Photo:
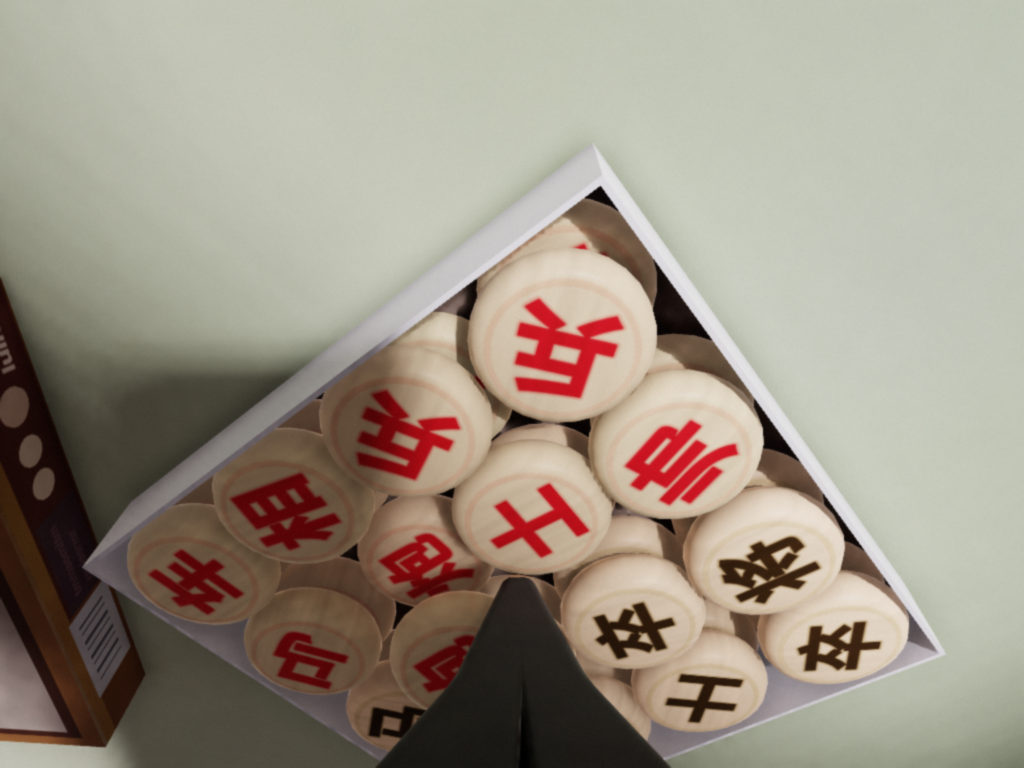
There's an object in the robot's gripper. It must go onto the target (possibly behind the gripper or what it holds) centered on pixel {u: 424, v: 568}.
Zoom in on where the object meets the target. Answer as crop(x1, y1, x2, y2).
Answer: crop(270, 378, 660, 768)
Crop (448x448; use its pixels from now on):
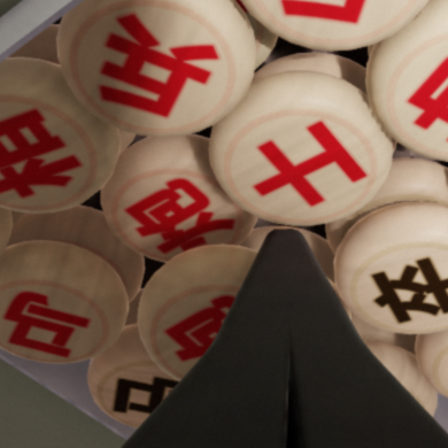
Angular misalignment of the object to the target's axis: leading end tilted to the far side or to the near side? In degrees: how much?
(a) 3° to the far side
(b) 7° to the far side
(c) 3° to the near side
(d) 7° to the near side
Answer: b
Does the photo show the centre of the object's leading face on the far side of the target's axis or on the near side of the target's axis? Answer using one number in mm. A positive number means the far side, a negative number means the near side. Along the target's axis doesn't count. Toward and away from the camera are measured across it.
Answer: 7.6
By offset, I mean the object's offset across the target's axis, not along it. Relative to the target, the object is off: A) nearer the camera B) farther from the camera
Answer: B
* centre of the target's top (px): [177, 218]
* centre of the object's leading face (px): [225, 299]
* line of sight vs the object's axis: 46°
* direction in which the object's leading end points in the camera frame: [0.02, -0.42, 0.91]
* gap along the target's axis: 8.7 mm
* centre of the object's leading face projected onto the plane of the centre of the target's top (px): [230, 256]
